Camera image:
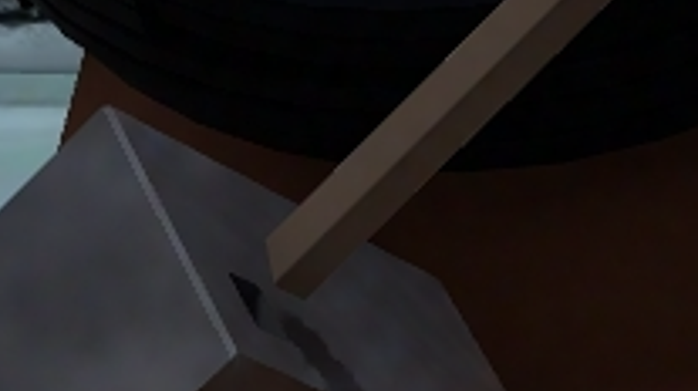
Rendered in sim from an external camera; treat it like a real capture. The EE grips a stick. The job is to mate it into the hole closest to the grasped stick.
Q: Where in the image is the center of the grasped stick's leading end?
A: (286, 269)
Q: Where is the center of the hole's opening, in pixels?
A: (258, 307)
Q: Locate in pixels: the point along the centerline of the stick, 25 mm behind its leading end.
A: (517, 39)
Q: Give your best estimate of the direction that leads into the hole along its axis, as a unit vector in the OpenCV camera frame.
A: [-0.68, 0.67, 0.29]
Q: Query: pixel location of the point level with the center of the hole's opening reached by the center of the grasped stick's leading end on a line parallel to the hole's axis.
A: (264, 289)
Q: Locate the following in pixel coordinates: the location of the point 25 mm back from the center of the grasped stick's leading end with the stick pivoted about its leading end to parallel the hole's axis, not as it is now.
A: (538, 30)
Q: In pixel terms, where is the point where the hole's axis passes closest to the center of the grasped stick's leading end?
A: (280, 286)
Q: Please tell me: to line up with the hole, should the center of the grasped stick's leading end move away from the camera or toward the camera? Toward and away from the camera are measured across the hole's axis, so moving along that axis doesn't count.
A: toward
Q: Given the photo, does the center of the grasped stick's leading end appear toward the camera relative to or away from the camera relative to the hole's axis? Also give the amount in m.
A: away, 0.0036 m
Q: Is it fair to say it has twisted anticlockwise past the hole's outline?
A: No
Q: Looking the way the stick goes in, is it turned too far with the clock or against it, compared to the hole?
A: With it
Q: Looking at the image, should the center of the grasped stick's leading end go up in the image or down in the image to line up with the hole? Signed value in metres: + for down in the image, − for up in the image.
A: +0.0006
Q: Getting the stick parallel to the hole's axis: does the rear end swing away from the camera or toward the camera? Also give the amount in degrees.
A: away, 11°
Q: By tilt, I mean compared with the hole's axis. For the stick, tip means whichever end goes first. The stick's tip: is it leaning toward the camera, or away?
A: away
